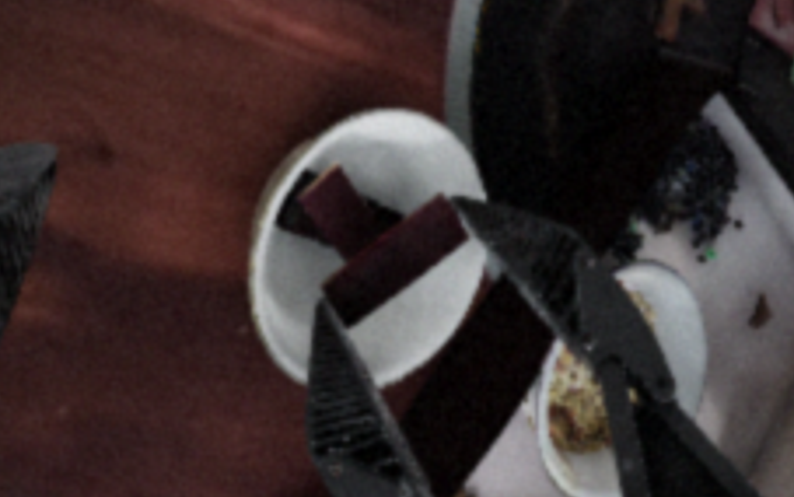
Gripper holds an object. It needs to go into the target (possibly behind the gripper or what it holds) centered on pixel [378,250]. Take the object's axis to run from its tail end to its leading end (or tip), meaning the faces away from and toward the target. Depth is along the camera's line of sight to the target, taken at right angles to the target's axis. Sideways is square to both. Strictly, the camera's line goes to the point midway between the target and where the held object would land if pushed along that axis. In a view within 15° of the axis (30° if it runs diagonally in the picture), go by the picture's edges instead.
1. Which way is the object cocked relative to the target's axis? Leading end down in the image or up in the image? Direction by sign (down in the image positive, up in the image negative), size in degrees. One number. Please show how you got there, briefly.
Leading end at [394, 259]
10 mm back along its center line: [403, 273]
If it were straight, that would be at [409, 268]
The difference has a component of 7.0 px down in the image
At about 2.8 px/mm, that's 7.0 / 2.8 = 2.5 mm
Its tail end leans asin(2.5 / 10) = 14° that way, so its leading end points up in the image
=> -14

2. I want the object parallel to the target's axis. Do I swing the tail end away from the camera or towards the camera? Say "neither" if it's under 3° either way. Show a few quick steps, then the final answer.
Leading end at [394, 259]
10 mm back along its center line: [403, 273]
If it were straight, that would be at [409, 268]
The difference has a component of 2.1 px towards the camera
At about 2.1 px/mm, that's 2.1 / 2.1 = 1.0 mm
Its tail end leans asin(1.0 / 10) = 6° that way, so its leading end points away from the camera
=> Away
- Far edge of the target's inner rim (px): [461, 302]
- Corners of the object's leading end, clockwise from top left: [315, 284], [441, 190], [469, 235], [347, 329]
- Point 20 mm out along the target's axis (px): [406, 268]
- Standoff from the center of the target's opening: 10.5 mm
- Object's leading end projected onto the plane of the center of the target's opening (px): [380, 250]
